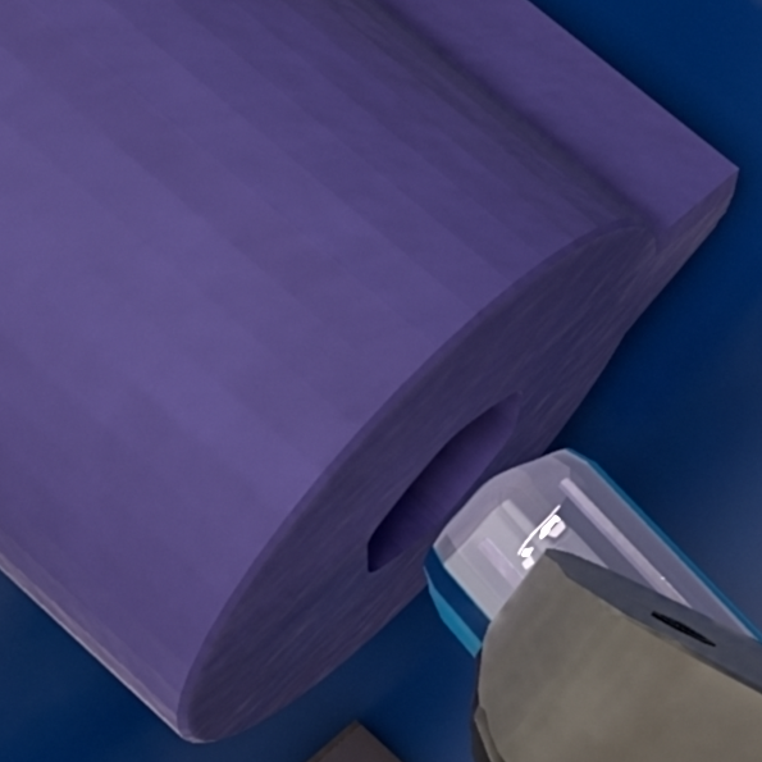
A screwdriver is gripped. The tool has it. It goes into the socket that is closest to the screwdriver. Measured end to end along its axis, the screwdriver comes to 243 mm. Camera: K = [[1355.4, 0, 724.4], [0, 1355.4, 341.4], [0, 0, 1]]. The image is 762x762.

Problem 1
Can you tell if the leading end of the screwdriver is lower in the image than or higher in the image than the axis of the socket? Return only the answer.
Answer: Higher

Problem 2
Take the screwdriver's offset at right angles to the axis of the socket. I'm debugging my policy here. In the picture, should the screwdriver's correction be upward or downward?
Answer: Downward

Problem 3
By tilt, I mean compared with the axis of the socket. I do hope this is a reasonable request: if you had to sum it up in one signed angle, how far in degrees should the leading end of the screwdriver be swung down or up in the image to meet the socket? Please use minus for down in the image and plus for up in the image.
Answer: -6°

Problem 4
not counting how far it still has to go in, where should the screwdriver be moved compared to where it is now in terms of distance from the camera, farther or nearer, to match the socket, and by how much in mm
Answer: nearer, 1.6 mm

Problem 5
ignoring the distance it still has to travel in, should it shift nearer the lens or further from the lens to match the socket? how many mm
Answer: nearer the lens, 1.6 mm

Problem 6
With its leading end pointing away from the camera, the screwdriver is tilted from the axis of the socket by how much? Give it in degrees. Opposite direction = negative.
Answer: 12

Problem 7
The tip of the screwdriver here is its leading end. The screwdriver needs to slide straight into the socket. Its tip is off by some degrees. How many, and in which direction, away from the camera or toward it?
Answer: 12 degrees, away from the camera.
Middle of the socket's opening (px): (446, 481)
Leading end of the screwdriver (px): (491, 510)
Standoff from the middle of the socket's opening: 5.4 mm
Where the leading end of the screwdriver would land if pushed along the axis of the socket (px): (454, 477)
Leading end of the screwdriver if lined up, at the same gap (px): (484, 514)
